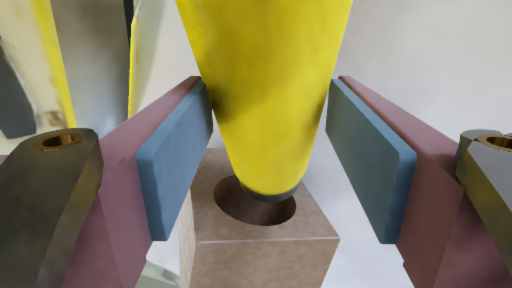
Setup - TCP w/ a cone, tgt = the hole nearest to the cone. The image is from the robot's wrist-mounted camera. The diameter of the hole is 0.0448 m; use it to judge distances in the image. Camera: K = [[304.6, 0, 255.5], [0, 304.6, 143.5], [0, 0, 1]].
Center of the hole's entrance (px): [255, 197]
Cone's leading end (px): [270, 175]
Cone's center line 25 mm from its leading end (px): [269, 143]
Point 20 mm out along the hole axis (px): [262, 164]
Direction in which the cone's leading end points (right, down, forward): [0.05, 0.65, 0.75]
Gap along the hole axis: 14.9 mm
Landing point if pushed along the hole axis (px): [264, 198]
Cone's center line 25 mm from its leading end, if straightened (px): [281, 130]

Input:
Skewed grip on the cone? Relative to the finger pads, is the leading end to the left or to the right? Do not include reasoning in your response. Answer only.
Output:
Right

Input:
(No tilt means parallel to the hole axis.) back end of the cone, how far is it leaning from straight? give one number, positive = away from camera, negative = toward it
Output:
-26°
